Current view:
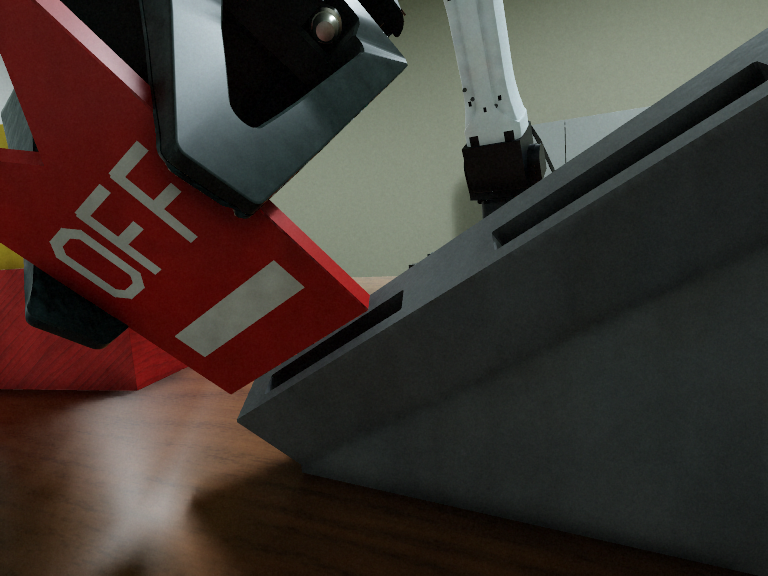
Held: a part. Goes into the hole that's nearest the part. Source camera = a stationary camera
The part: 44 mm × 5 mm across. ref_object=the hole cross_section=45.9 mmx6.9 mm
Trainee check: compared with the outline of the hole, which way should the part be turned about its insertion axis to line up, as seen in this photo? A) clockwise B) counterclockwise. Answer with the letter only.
A

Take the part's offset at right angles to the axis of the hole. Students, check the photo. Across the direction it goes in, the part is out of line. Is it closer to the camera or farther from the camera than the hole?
Closer

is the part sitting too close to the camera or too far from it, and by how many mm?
too close to the camera, 2 mm

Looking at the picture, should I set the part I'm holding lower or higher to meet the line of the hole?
higher

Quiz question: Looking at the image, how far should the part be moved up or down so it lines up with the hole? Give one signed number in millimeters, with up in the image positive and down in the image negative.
+5 mm

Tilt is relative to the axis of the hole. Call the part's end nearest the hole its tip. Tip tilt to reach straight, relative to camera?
4° toward the camera.

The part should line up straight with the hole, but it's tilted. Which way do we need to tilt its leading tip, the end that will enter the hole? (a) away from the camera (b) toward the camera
b

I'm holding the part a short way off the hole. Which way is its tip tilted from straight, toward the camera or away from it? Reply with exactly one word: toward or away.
away
